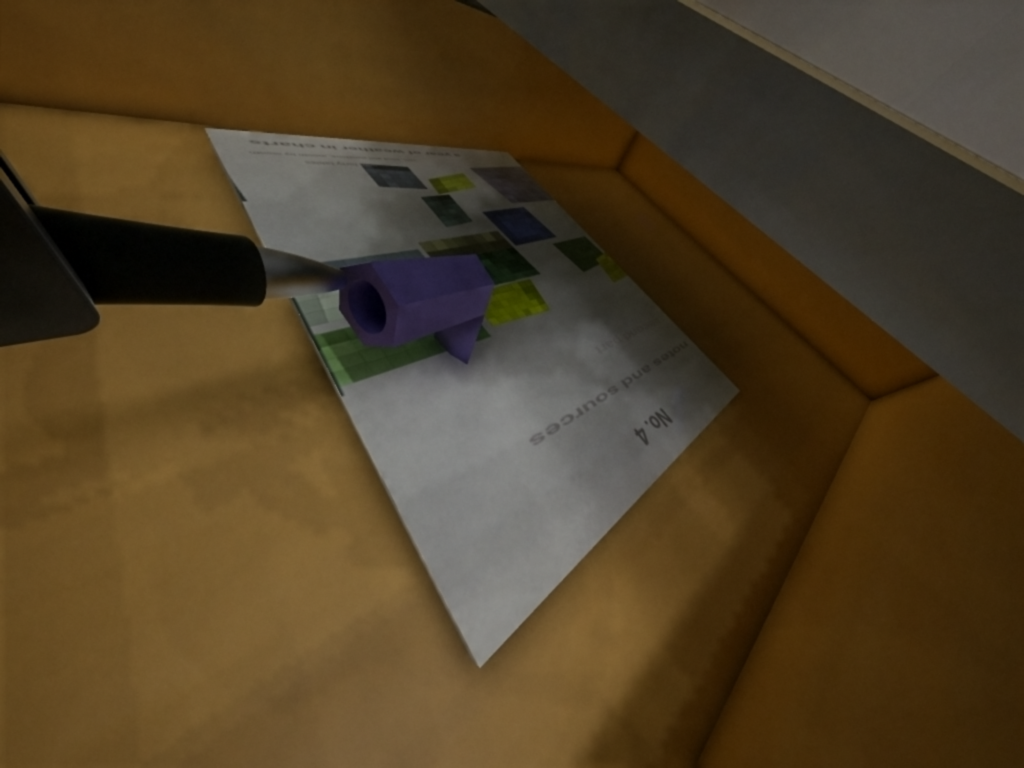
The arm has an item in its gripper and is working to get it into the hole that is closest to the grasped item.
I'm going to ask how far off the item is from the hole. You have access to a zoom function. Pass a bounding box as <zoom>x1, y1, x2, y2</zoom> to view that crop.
<zoom>0, 0, 490, 490</zoom>
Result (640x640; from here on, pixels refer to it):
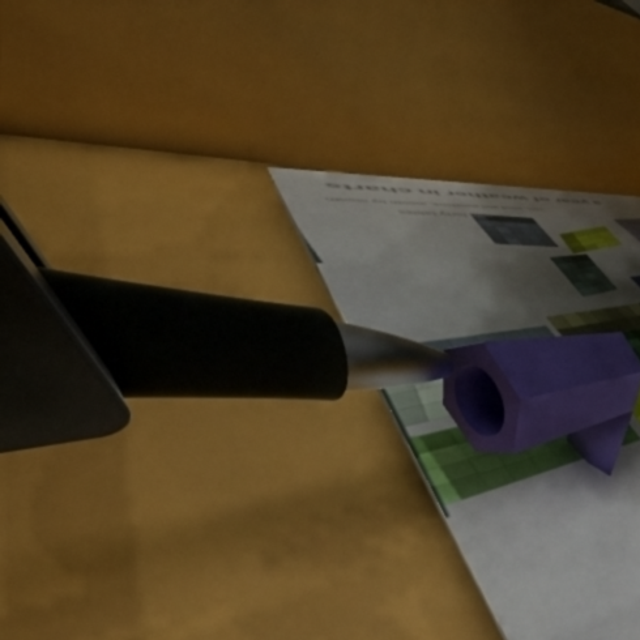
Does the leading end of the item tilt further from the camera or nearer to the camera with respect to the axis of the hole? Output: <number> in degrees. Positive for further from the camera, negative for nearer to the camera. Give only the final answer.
-1.2
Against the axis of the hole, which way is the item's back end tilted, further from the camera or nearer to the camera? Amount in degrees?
Further, 1.2°
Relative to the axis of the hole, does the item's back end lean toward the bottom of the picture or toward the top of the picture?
Up
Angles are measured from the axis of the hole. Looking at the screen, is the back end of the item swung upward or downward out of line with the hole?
upward
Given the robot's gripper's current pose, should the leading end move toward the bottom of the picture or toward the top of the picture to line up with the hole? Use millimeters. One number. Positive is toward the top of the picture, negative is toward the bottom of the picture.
-6.9
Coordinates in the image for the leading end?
[448, 364]
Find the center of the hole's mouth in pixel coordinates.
[478, 402]
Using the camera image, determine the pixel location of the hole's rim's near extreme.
[502, 399]
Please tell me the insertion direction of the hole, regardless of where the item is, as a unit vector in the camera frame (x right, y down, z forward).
[0.47, -0.38, 0.80]
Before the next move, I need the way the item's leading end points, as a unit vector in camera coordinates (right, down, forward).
[0.51, -0.22, 0.83]
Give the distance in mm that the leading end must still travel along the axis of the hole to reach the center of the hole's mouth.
3.3 mm
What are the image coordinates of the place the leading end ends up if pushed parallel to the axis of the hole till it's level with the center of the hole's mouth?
[465, 363]
